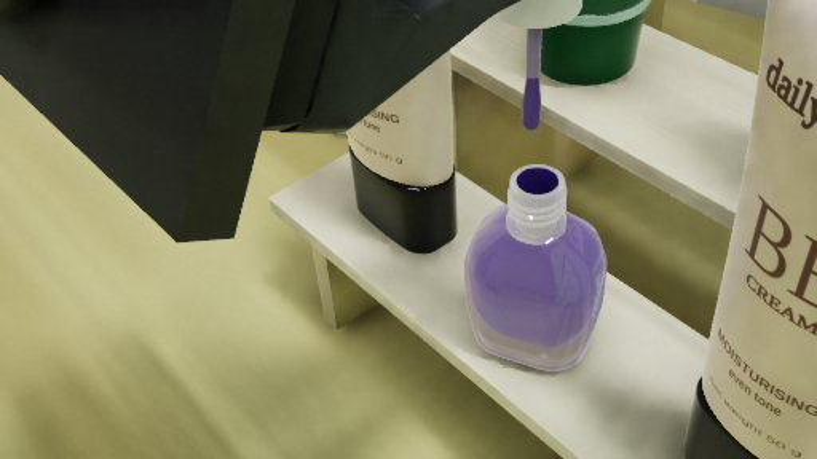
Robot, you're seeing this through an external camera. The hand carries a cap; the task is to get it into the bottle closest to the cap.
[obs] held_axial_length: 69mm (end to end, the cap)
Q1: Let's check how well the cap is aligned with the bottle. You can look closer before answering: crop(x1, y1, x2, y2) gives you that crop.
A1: crop(390, 0, 660, 270)
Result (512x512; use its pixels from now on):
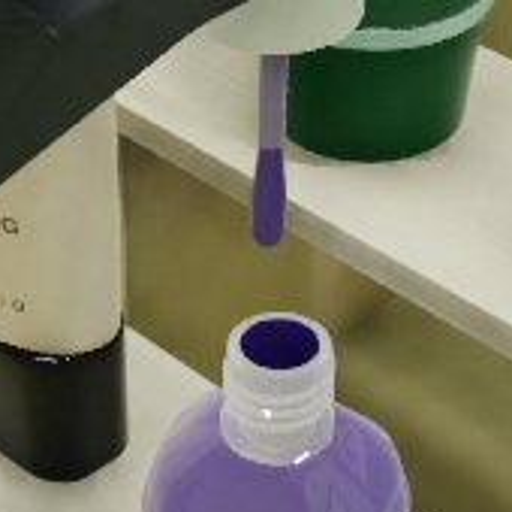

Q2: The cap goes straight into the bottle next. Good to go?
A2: Yes. It's lined up and straight, so push it straight in.
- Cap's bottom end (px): (267, 240)
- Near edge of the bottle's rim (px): (279, 368)
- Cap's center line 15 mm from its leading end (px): (271, 121)
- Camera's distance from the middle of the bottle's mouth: 20.8 cm
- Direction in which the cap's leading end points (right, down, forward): [0.06, 0.74, 0.67]
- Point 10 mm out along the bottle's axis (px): (281, 274)
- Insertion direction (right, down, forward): [0.07, 0.73, 0.68]
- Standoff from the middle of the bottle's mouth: 15 mm
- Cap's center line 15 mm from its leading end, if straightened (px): (269, 123)
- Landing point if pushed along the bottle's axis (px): (264, 346)
